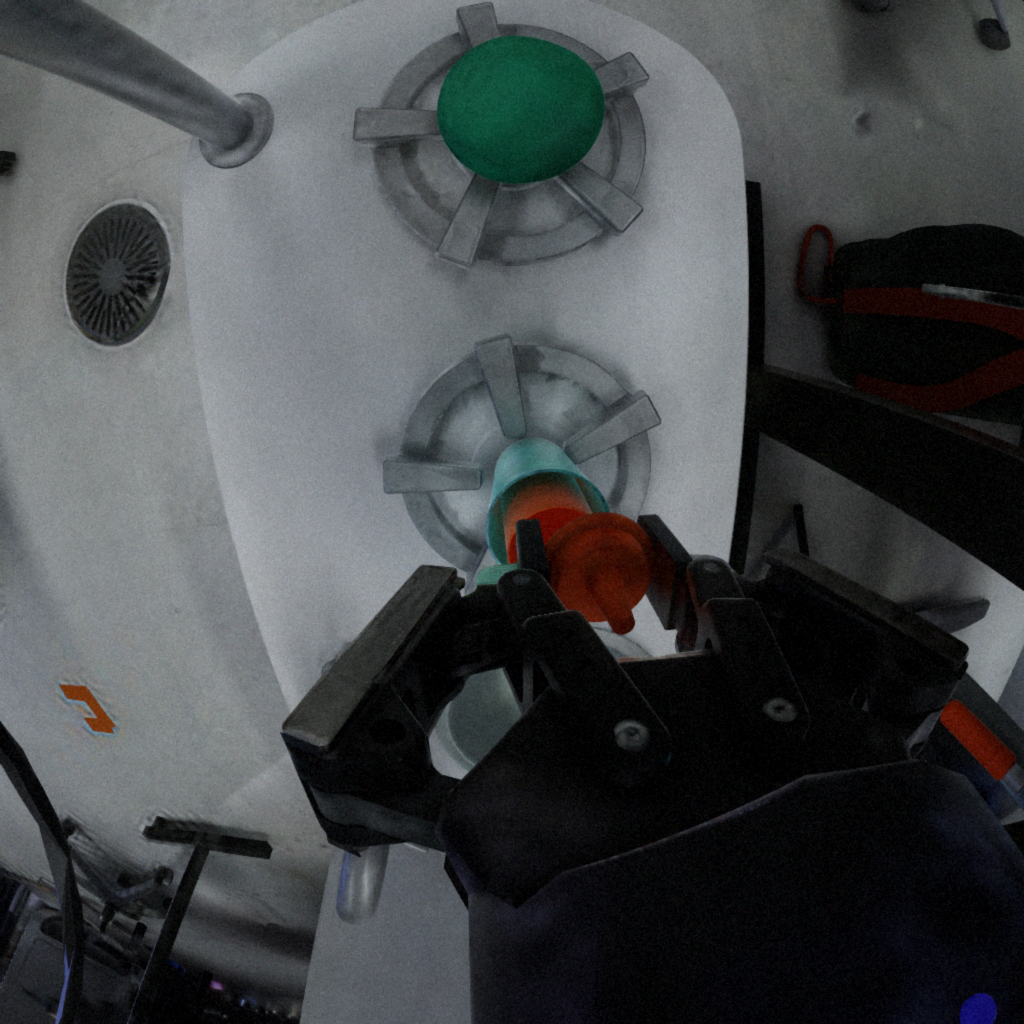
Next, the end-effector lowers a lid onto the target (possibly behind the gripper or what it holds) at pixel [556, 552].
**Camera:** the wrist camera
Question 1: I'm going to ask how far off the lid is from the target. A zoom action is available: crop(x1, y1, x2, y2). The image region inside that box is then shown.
crop(420, 380, 710, 670)
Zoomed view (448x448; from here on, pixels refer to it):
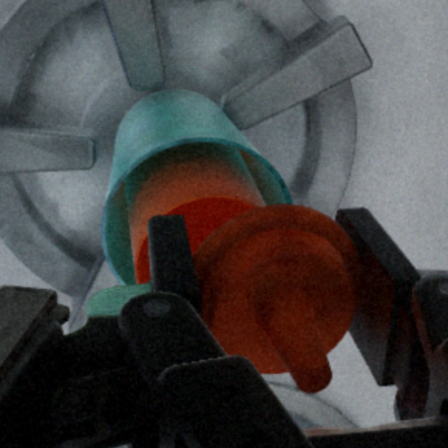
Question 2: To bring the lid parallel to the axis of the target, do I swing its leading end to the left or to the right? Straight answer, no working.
Right
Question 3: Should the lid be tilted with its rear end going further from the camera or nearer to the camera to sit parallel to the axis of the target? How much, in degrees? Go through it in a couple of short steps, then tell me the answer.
Leading end at (271, 285)
30 mm back along its center line: (315, 380)
If it were straight, that would be at (305, 371)
The difference has a component of 11.8 px further from the camera
At about 4.77 px/mm, that's 11.8 / 4.77 = 2.5 mm
Its rear end leans asin(2.5 / 30) = 5° that way, so its leading end points nearer to the camera
=> Nearer, 5°
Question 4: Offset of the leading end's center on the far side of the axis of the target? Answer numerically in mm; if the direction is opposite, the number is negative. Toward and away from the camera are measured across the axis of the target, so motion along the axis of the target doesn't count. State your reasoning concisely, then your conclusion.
Leading end at (271, 285), target at (211, 265)
Gap along the axis ≈ 27.3 mm
Pushed straight on, it lands at (248, 227)
Its miss has a component of 24.0 px nearer to the camera
Scale that way ≈ 3.91 px/mm
Offset = 24.0 / 3.91 = 6.1 mm
=> -6.1
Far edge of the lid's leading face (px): (291, 351)
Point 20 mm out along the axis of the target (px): (222, 309)
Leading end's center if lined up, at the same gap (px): (227, 327)
